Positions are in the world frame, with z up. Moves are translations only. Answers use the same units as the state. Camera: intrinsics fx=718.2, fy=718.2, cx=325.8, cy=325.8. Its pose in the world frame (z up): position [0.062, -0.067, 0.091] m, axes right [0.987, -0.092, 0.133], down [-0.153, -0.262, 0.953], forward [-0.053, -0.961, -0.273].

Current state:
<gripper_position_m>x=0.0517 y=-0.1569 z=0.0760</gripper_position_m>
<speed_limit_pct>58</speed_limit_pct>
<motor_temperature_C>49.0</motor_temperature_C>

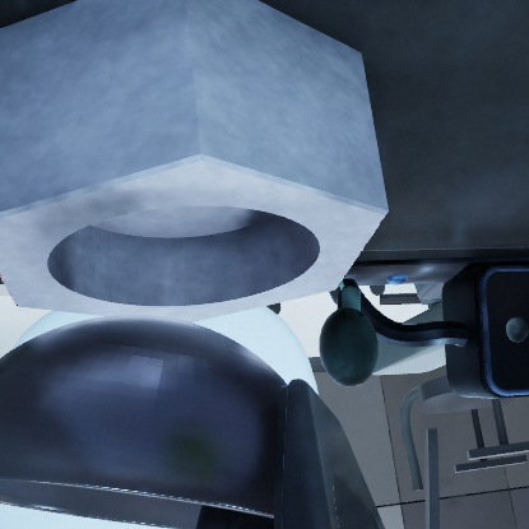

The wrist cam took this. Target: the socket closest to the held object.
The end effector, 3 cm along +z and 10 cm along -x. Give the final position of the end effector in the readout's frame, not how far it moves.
x=-0.0483 y=-0.1569 z=0.1060
